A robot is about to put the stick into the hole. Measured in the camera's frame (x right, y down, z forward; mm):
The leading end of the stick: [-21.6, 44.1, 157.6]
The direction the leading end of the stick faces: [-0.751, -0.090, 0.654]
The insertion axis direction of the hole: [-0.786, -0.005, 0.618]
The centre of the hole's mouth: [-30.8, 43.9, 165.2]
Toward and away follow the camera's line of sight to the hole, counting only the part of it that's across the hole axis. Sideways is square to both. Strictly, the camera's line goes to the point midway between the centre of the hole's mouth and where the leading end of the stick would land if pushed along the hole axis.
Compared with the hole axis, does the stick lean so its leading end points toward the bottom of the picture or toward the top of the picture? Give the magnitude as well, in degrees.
up, 6°
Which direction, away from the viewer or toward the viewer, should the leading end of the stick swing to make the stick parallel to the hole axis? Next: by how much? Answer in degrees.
toward, 1°
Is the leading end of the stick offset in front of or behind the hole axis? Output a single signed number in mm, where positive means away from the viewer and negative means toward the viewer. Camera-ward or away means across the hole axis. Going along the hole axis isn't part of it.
-0.3
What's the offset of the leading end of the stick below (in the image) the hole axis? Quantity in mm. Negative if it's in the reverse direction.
0.3
